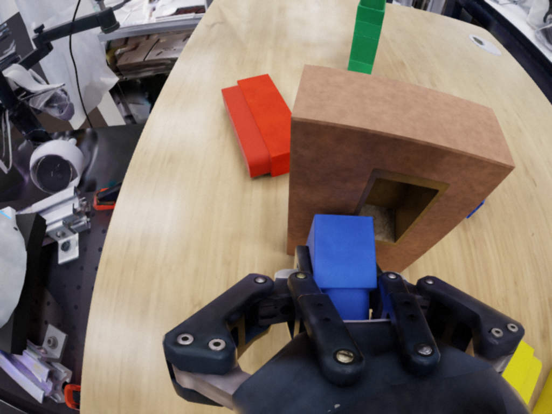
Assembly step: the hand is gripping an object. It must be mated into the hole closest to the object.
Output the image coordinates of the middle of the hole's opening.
(388, 216)
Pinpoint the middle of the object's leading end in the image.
(333, 235)
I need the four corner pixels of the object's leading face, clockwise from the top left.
(314, 213), (373, 216), (346, 251), (304, 249)
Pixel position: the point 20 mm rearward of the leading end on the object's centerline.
(334, 267)
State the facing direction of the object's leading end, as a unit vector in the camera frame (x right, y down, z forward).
[0.06, -0.90, 0.43]
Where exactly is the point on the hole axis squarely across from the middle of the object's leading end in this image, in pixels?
(387, 223)
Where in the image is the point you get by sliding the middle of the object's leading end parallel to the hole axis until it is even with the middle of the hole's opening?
(334, 229)
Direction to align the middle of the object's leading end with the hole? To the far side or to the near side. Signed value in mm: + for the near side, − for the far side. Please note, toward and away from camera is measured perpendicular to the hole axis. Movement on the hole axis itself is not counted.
20.3
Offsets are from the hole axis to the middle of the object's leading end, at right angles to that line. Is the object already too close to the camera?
No
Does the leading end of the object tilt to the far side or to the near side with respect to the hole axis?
Near side
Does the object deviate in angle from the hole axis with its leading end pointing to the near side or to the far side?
Near side
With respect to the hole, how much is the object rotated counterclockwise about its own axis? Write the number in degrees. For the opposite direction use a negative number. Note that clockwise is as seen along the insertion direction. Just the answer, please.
-1
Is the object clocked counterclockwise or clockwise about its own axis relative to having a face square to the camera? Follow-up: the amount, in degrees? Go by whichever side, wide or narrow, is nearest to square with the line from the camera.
11 deg clockwise
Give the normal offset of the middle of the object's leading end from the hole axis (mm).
37.2
